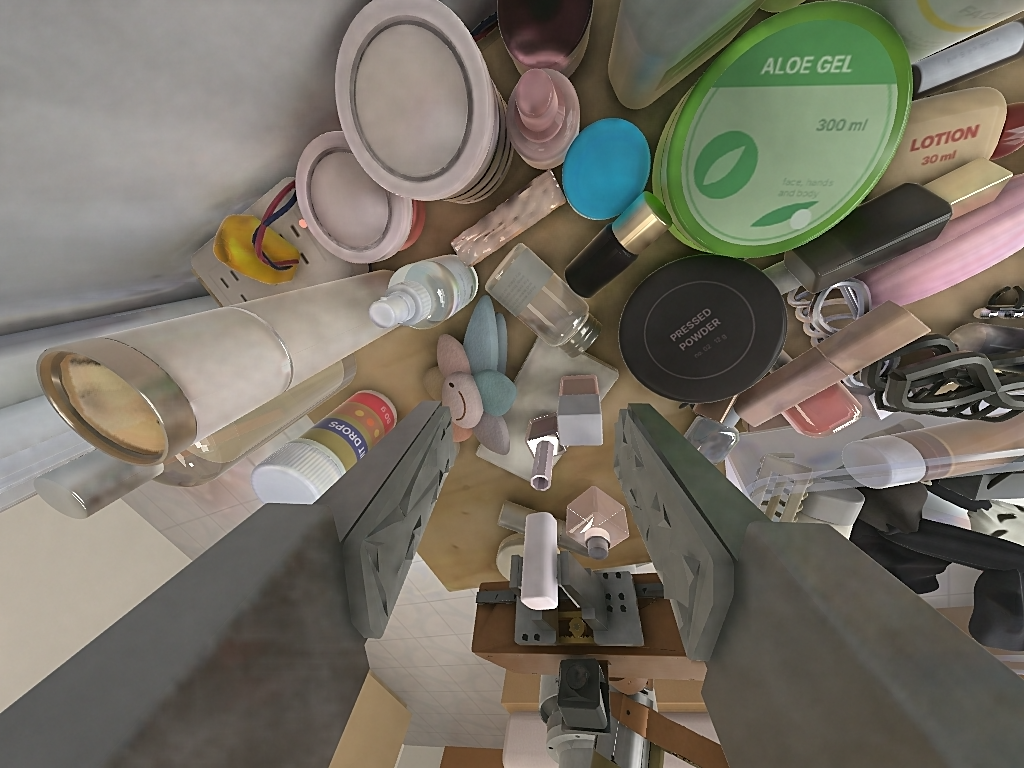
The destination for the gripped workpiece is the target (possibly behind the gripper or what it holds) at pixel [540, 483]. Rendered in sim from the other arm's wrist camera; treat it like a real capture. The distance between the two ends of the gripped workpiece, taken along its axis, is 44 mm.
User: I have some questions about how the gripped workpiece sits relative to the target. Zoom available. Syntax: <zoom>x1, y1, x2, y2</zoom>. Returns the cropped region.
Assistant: <zoom>420, 400, 640, 620</zoom>
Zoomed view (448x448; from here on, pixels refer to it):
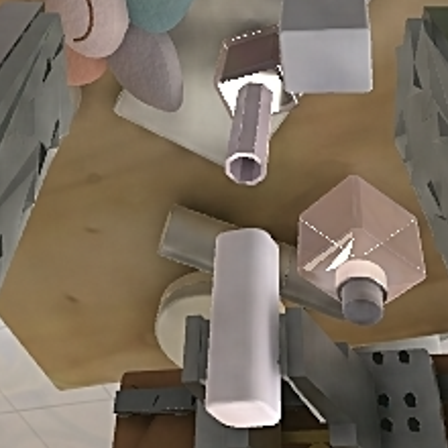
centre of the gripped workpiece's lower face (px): (247, 243)
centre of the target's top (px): (245, 169)
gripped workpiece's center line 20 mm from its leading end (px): (245, 314)
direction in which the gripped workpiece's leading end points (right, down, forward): [0.10, -0.63, 0.77]
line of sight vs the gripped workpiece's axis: 62 degrees
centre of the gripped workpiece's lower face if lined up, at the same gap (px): (235, 244)
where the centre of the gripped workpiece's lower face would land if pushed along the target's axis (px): (256, 167)
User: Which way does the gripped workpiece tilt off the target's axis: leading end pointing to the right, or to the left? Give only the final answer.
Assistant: left
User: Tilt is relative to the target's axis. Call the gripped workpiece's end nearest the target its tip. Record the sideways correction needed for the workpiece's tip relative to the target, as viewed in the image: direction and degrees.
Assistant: Right, 5°
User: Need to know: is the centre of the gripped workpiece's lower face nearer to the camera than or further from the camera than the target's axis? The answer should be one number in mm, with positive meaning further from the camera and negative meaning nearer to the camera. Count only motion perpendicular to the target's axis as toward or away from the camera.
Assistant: -1.3
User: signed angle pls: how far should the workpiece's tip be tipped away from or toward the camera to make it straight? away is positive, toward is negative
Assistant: +13°
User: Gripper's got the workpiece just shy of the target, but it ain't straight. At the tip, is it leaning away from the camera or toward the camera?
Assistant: Toward
